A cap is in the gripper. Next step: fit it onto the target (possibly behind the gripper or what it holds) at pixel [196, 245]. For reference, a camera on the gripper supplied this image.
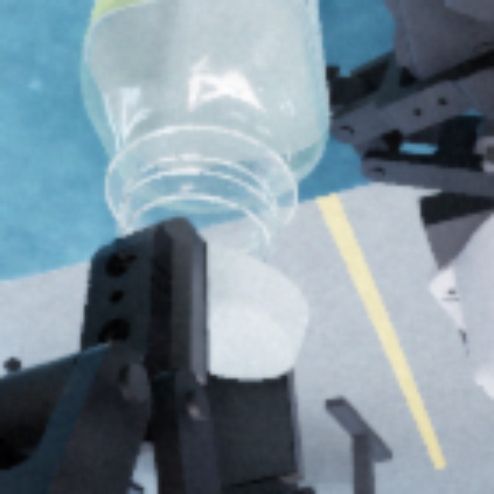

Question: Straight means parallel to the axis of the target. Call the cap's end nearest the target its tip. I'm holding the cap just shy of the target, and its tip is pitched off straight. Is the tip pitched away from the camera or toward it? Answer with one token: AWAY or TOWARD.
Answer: TOWARD
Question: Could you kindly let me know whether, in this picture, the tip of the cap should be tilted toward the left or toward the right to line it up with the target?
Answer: The tip should be tilted toward the left.
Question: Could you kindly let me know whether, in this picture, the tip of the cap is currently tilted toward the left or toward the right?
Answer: The tip is tilted toward the right.
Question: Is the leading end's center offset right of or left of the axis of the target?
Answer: right
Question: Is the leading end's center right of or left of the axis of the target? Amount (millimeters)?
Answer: 6.7 mm right
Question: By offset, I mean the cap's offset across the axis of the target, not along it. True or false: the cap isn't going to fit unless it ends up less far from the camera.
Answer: True
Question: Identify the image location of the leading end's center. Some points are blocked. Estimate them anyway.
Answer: (224, 294)
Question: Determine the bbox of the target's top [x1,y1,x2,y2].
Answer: [122, 196, 271, 287]
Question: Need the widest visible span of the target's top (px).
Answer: 149
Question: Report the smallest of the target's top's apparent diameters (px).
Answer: 91
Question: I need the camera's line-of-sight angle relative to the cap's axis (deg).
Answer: 62
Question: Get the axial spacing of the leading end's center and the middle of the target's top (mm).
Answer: 5.7
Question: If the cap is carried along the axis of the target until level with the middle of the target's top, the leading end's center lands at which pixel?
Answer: (225, 273)
